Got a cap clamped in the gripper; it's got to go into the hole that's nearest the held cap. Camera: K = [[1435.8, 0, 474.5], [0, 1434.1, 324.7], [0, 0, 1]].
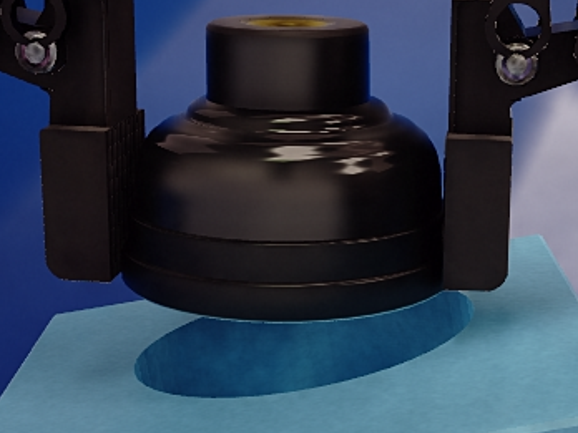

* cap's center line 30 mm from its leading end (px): (288, 32)
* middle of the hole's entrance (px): (305, 333)
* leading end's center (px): (291, 274)
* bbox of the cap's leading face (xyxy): [122, 234, 456, 324]
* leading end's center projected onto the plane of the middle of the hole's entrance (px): (302, 333)
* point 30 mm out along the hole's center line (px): (260, 100)
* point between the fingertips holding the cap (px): (287, 232)

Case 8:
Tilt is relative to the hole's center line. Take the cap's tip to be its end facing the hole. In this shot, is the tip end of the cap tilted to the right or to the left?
It's tilted to the left.

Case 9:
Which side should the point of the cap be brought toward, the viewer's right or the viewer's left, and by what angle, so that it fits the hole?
The viewer's right, 9.7°
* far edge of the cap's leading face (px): (284, 234)

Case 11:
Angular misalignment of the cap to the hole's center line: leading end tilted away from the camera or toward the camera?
away

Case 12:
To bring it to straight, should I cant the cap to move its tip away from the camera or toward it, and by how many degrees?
Tip toward the camera, 1.7°
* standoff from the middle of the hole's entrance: 7.8 mm

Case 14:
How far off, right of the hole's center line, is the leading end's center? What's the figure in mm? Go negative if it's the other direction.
-0.3
